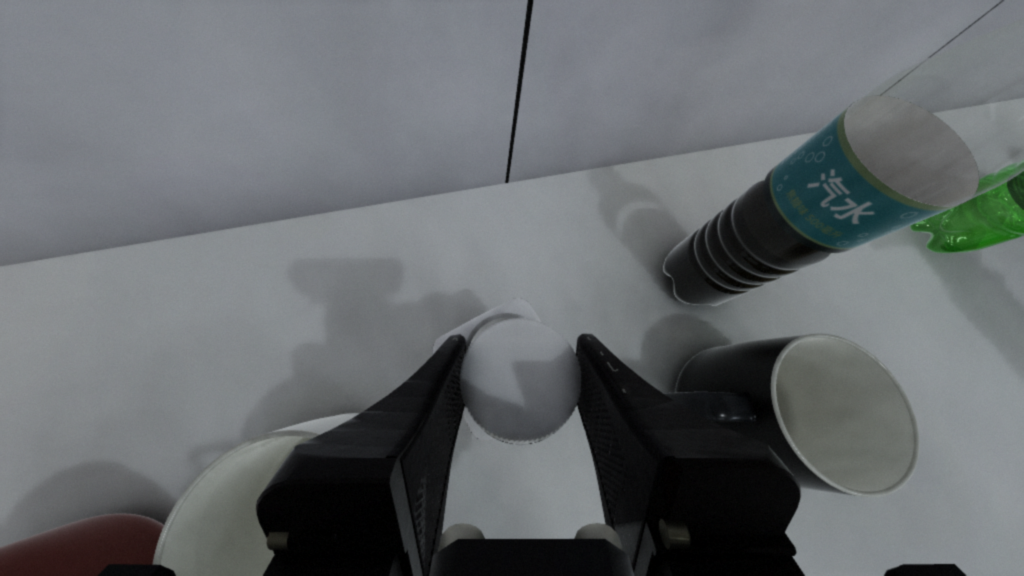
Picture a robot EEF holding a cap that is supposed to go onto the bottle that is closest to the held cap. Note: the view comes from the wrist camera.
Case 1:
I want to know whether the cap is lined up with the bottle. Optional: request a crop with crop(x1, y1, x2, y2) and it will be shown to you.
crop(360, 270, 620, 530)
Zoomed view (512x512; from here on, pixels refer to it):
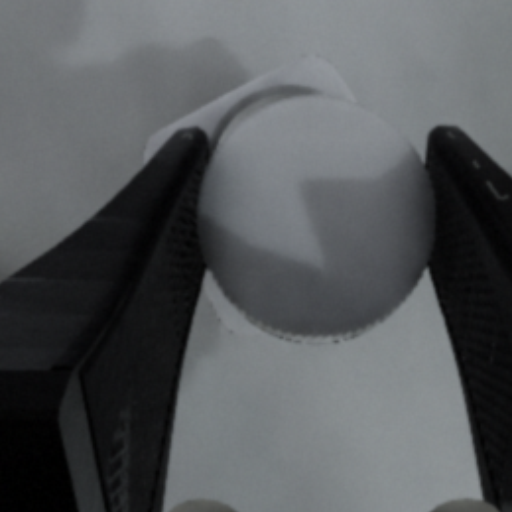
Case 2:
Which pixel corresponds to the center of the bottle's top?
(291, 168)
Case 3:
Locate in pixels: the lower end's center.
(315, 224)
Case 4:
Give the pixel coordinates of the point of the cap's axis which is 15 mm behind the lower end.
(315, 206)
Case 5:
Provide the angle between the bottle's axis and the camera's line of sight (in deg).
9°
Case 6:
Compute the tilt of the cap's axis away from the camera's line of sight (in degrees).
12°
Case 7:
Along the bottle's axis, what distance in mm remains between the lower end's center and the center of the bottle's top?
Hard to tell from nearly end-on: roughly 1 to 16 mm. A side view would settle it.
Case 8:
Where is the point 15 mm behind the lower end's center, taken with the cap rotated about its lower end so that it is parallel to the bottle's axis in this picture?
(325, 219)
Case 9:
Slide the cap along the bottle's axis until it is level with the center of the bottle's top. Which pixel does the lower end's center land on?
(309, 227)
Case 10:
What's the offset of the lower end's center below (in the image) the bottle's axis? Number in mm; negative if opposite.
12.0
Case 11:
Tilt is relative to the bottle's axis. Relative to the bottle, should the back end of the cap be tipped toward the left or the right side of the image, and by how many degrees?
Toward the right side, 6 degrees
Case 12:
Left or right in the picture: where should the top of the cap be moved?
Right
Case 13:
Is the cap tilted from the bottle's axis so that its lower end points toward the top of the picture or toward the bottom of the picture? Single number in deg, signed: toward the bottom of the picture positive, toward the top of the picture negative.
8
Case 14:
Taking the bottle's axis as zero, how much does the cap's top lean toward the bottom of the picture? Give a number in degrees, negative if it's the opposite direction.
-8
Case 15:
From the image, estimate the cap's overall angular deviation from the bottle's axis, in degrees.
10°
